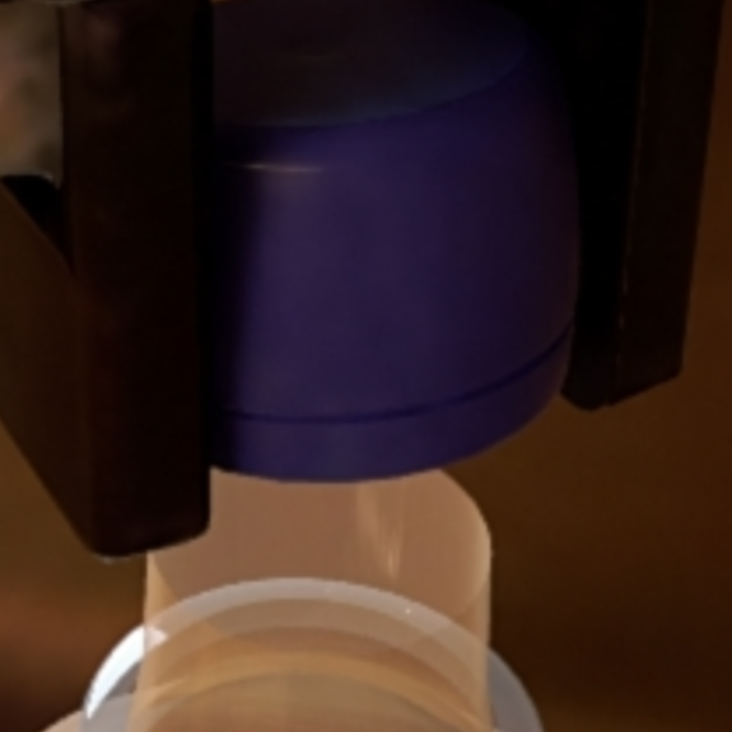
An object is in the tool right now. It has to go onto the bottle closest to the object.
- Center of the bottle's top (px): (317, 535)
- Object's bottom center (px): (335, 369)
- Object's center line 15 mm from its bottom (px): (321, 153)
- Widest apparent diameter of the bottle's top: 345 px
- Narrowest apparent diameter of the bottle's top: 223 px
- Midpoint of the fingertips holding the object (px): (325, 402)
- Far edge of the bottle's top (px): (322, 431)
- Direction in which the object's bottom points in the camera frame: [0.11, 0.93, 0.36]
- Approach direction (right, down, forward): [0.04, 0.88, 0.48]
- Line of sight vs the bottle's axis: 50.3°
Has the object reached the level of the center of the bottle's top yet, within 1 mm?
No
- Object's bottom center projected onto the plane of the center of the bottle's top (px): (328, 538)
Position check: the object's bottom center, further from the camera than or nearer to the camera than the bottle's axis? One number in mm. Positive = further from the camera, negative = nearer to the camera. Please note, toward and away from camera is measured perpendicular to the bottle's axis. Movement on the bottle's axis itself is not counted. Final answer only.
0
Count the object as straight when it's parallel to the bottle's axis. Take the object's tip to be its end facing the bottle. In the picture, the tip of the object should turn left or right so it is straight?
left
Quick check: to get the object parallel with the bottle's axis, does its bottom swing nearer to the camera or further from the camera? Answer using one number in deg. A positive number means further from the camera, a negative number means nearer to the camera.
6.7
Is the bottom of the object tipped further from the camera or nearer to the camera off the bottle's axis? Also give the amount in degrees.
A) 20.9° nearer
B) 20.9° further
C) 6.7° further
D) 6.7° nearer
D
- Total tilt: 8.5°
